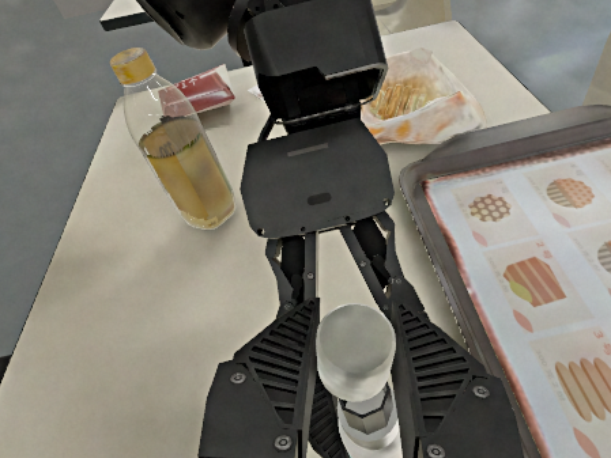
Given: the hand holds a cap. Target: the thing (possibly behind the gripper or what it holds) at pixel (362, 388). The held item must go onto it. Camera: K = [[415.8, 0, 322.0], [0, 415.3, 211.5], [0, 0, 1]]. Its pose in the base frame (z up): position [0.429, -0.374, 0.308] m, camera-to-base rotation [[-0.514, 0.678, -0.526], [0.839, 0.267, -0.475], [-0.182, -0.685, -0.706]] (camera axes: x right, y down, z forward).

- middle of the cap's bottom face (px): (353, 364)
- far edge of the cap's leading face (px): (344, 331)
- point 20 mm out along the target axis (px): (356, 370)
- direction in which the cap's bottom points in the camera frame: [0.02, 0.67, 0.74]
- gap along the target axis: 20.2 mm
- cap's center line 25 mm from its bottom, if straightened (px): (344, 336)
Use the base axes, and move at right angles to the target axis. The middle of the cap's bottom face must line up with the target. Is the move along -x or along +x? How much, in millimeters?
+x, 1.7 mm
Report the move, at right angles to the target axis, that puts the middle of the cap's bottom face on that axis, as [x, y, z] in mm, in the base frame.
[1.7, 2.4, 0.0]
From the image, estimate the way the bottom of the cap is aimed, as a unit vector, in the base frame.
[0.06, -0.16, -0.99]
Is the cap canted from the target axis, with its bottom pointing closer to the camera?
no
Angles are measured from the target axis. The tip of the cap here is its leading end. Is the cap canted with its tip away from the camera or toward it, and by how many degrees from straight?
Tip away from the camera, 4°
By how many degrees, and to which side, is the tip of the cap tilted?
9° to the left
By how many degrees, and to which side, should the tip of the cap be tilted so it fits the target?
9° to the right
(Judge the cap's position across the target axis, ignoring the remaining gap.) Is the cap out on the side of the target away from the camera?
Yes
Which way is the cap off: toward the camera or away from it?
Away from the camera, 2.9 mm.
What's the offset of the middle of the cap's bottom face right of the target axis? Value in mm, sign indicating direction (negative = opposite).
-0.5
